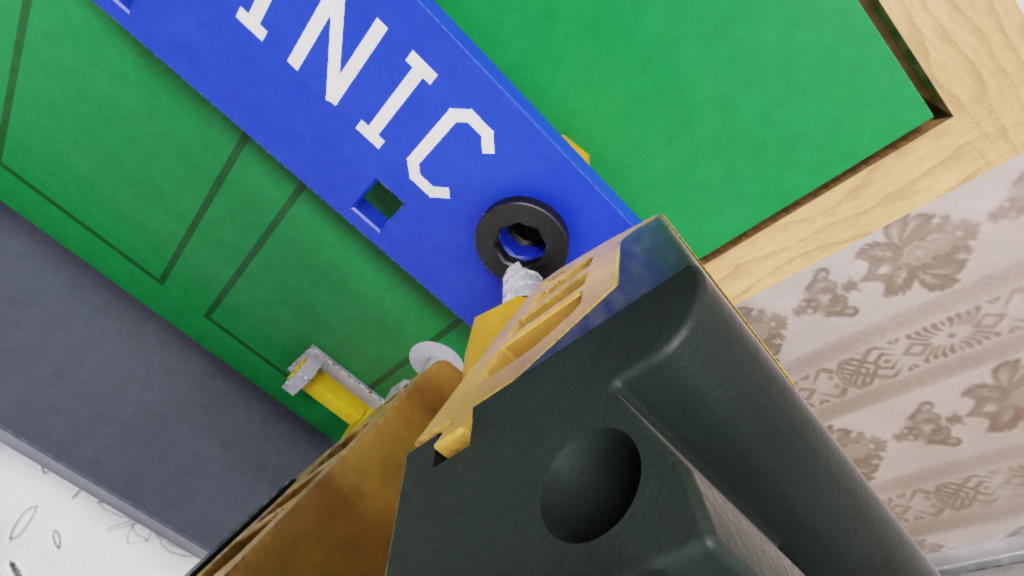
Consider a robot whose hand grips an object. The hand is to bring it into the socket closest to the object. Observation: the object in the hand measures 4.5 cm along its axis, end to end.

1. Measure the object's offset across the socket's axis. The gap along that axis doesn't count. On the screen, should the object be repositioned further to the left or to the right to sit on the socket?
It should be repositioned further to the left.

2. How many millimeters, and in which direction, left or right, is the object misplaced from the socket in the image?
3.4 mm, right

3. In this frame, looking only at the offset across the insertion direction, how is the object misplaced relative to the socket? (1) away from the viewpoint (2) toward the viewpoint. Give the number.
1

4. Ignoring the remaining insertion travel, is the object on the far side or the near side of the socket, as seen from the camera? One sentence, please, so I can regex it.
It is on the far side.

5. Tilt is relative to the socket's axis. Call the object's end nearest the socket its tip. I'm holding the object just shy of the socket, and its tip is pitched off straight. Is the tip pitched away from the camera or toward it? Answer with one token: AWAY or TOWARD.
AWAY

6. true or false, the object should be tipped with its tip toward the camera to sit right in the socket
true

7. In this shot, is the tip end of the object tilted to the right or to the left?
It's tilted to the left.

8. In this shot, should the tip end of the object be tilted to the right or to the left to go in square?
It should be tilted to the right.

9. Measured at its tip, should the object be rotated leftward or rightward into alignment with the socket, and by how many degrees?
Rightward, 12.1°
